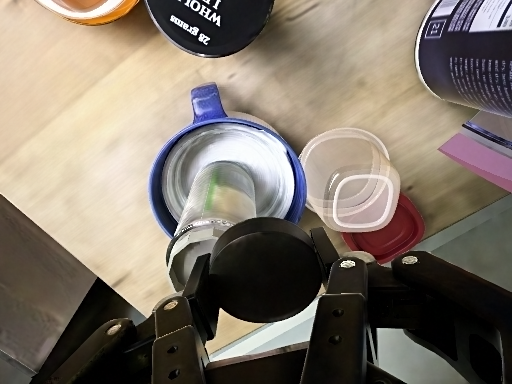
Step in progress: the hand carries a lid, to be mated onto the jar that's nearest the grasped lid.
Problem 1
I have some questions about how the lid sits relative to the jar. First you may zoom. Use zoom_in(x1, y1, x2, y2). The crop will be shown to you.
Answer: zoom_in(110, 84, 410, 384)
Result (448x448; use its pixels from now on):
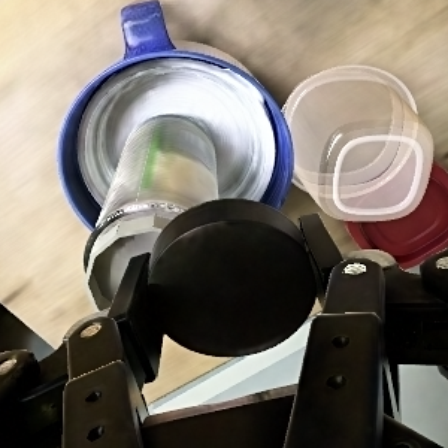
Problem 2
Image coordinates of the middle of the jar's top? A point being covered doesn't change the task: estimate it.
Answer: (152, 285)
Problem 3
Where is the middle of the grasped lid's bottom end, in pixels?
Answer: (230, 268)
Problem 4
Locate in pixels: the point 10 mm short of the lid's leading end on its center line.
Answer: (232, 289)
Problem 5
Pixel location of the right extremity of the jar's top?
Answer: (220, 285)
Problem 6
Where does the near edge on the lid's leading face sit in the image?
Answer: (234, 197)
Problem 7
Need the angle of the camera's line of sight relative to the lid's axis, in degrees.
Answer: 37
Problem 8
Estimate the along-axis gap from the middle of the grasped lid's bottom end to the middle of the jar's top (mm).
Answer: 3
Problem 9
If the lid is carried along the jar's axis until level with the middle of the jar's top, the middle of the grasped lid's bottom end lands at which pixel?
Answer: (229, 262)
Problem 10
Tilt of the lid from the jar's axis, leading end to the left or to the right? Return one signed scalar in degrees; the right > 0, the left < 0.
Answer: 0
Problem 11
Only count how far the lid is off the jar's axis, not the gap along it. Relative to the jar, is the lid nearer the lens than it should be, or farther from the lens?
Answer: Nearer
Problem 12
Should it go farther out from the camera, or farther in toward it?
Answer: Farther out from the camera, 9 mm.
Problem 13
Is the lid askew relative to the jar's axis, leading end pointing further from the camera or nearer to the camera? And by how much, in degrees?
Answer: 1 degree further
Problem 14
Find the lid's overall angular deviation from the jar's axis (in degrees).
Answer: 1
